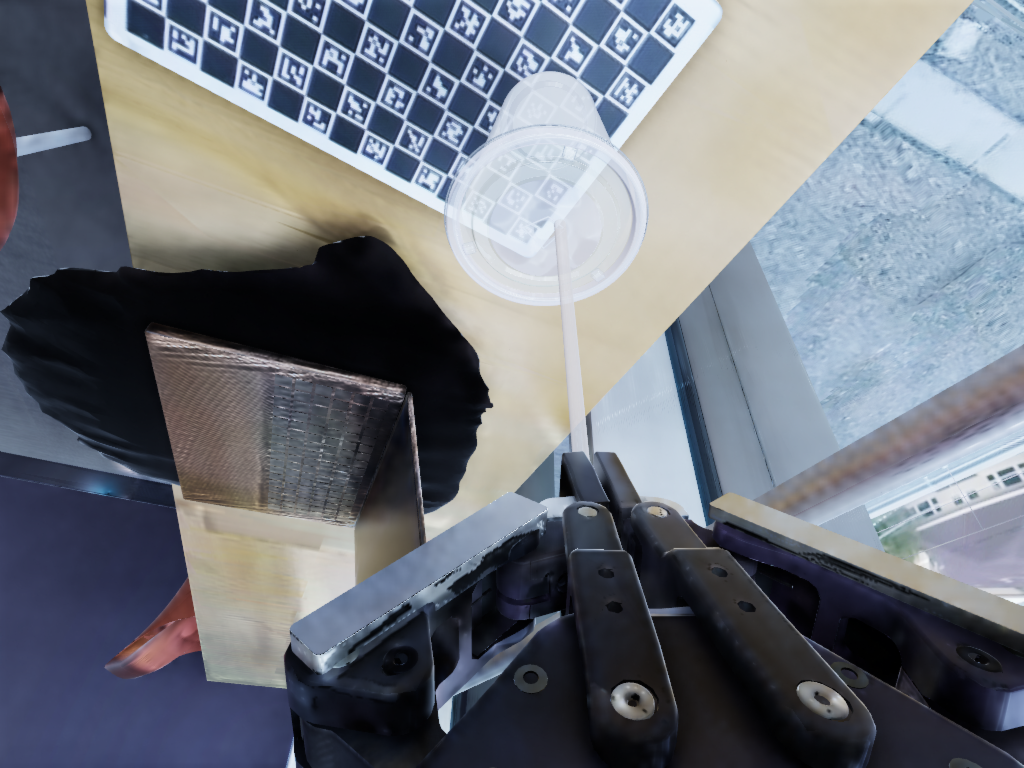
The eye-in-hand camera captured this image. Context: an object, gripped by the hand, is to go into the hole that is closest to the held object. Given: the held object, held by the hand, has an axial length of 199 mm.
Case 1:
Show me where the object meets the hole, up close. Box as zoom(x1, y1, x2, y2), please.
zoom(510, 170, 610, 270)
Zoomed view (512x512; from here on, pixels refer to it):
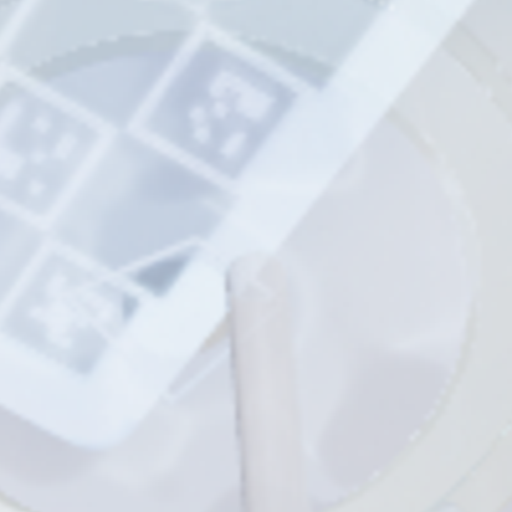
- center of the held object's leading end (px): (255, 276)
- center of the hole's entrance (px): (167, 321)
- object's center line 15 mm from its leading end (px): (265, 383)
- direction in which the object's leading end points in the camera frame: [-0.01, -0.83, 0.56]
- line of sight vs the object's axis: 39 degrees
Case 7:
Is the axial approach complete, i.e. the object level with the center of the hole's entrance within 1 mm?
no
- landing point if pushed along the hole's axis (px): (254, 255)
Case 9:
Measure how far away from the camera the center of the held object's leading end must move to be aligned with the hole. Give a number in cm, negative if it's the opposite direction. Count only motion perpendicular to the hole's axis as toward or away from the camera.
0.68
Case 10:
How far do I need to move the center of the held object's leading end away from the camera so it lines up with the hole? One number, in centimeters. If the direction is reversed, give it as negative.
0.68
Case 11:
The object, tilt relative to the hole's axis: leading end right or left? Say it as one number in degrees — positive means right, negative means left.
-2
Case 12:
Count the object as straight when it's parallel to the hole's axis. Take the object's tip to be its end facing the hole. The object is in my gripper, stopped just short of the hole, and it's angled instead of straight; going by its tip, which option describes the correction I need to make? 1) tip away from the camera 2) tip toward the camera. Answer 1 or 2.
1
